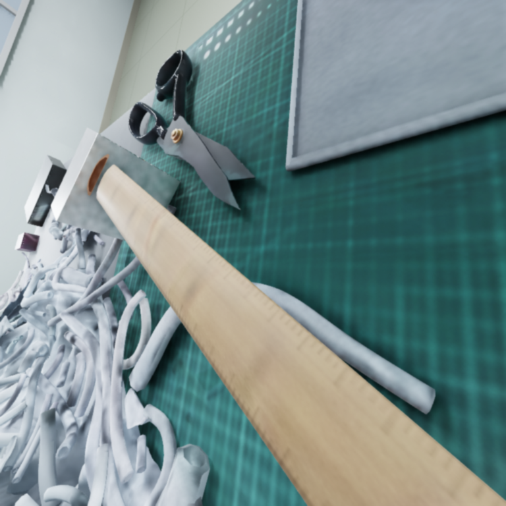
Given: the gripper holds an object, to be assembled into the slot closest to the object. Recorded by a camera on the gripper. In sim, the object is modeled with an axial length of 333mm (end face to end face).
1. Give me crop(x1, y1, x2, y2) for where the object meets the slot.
crop(60, 130, 170, 240)
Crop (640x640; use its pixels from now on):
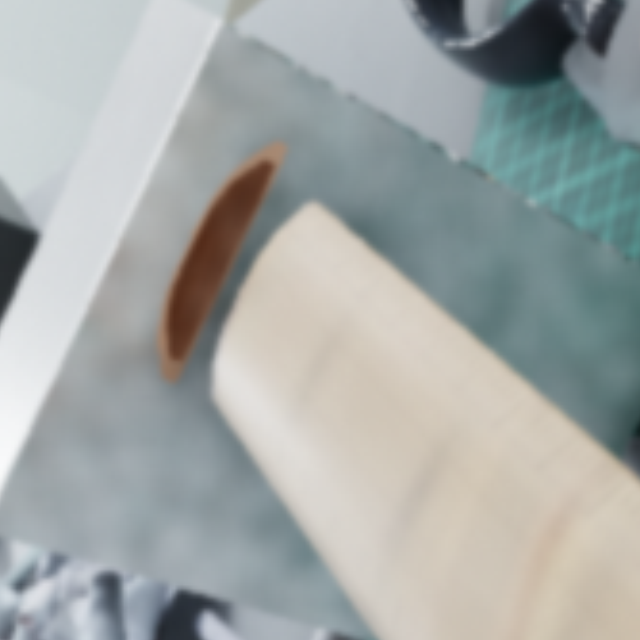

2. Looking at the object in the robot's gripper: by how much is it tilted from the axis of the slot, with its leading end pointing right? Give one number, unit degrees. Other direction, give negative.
1

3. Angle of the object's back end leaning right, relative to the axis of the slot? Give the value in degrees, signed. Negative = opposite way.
-1

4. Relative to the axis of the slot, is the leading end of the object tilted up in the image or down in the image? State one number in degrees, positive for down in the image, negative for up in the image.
-1
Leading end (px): (255, 298)
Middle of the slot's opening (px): (209, 256)
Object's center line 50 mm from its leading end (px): (380, 441)
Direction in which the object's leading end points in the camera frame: [-0.63, -0.46, 0.63]
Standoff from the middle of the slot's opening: 13.9 mm
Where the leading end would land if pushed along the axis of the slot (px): (226, 270)
